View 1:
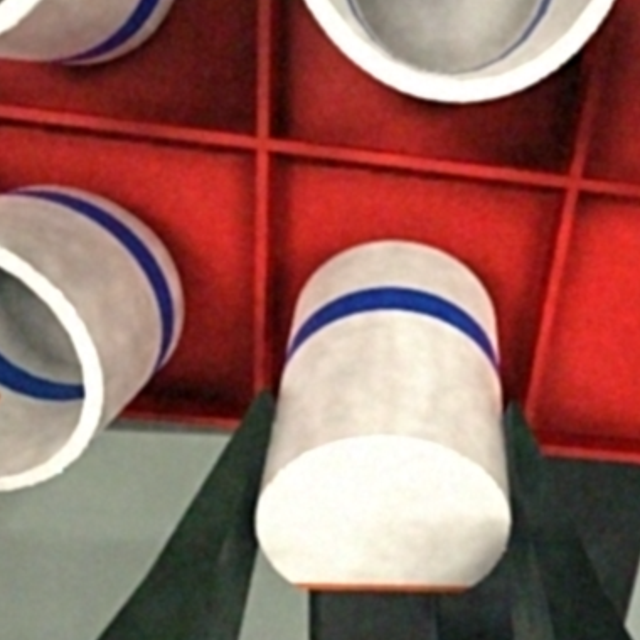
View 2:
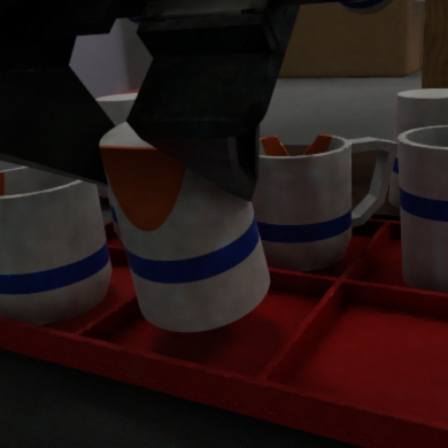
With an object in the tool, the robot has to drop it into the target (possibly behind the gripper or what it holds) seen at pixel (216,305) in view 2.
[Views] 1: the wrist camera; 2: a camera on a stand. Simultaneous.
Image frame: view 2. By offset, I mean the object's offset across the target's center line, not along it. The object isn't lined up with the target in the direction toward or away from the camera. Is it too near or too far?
Too near

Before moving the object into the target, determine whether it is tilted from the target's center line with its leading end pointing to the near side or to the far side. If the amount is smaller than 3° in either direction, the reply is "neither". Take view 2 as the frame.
far side

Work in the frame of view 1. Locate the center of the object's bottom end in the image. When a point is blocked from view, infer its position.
(395, 333)

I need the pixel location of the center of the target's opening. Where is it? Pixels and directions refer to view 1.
(406, 312)

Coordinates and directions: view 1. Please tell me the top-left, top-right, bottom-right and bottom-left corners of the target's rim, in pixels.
(267, 149), (568, 187), (518, 444), (262, 422)

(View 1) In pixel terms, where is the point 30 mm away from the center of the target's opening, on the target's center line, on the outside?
(405, 353)

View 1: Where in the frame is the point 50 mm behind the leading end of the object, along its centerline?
(388, 469)

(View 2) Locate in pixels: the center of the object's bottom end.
(205, 288)

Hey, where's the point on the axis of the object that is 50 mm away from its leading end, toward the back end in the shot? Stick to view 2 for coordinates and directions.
(176, 173)

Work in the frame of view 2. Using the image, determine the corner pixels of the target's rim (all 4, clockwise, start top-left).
(77, 335), (190, 258), (336, 280), (256, 377)

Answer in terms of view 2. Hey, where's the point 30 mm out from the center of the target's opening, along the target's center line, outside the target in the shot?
(208, 236)

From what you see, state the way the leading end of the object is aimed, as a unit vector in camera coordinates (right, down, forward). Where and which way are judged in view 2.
[0.13, 0.84, 0.53]

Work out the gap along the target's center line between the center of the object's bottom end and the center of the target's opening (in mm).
9.1 mm

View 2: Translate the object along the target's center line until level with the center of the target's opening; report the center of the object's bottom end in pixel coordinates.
(207, 308)

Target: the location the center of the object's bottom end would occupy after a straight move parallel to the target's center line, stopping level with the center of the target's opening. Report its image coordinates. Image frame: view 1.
(396, 322)
